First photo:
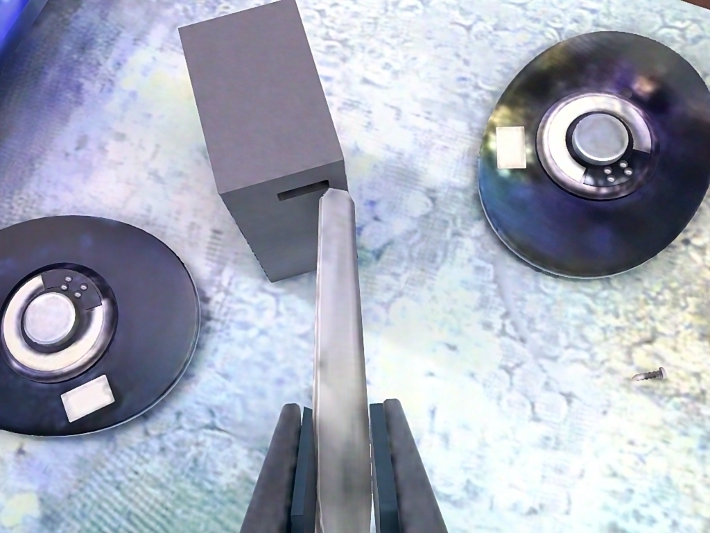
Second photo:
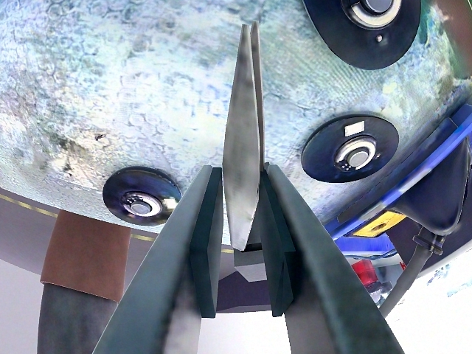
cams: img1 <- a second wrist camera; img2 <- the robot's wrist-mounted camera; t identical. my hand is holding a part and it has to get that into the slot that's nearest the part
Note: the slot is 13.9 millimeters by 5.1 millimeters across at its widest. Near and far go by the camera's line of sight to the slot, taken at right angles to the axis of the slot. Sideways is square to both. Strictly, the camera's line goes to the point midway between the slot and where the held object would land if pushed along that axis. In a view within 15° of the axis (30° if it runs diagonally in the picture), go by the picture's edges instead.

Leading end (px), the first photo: (336, 191)
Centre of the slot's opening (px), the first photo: (303, 190)
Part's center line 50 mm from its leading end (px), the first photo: (340, 382)
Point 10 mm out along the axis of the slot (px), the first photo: (313, 224)
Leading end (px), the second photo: (237, 247)
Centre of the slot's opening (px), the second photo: (251, 247)
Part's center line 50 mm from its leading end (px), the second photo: (240, 207)
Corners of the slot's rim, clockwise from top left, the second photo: (240, 245), (262, 242), (263, 249), (241, 252)
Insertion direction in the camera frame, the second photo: [0.23, 0.61, 0.76]
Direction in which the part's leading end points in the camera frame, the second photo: [-0.02, 0.62, 0.78]
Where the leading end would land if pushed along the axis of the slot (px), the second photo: (238, 248)
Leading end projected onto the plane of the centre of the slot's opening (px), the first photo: (334, 182)

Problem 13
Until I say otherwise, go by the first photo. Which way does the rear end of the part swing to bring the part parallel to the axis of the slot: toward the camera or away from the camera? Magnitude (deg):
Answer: Away, 1 degree

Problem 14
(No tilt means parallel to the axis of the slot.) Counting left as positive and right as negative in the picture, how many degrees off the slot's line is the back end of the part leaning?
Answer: 14°

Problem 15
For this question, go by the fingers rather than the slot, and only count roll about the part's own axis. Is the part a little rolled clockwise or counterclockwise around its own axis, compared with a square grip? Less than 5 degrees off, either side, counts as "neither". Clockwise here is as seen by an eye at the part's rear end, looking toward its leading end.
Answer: Clockwise

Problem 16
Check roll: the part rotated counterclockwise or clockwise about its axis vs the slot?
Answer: Clockwise

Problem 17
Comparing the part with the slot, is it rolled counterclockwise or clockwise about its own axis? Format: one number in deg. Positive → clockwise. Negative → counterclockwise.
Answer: 29

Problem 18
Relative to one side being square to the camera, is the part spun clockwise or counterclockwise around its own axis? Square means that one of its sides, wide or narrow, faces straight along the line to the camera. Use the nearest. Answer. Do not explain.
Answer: Clockwise

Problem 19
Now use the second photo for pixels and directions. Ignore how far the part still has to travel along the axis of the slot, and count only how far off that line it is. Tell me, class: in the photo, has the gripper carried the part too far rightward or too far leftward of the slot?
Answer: It has carried it too far leftward.

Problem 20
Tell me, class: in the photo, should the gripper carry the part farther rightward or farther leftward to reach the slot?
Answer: It should carry it farther rightward.
